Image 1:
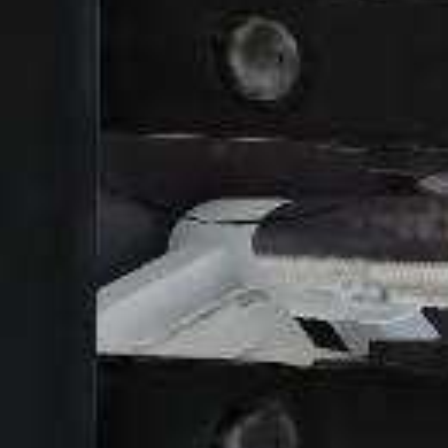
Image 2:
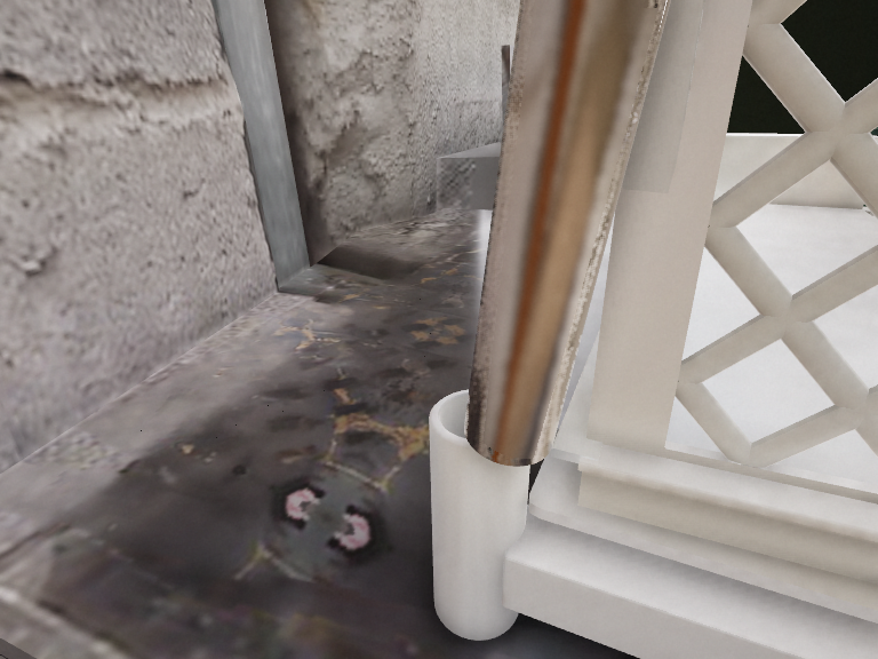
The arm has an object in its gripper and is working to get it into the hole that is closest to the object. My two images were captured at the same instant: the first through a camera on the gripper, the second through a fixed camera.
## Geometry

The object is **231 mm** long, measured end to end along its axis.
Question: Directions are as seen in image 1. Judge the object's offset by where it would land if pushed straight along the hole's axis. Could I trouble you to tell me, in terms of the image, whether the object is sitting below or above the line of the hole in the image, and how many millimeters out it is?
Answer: Above, 1.9 mm

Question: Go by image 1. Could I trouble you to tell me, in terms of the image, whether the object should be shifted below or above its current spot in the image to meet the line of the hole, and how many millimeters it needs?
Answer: Below, 1.9 mm

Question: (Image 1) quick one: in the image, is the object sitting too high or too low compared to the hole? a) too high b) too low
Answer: a

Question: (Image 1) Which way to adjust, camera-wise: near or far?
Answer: Far.

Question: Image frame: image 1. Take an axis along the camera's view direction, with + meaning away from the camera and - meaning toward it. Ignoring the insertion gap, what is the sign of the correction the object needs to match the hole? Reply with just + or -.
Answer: +

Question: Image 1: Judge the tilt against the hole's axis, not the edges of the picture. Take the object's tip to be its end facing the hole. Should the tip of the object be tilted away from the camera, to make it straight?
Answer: No

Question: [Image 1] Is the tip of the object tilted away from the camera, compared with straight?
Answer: Yes

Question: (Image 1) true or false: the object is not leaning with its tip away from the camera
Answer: false
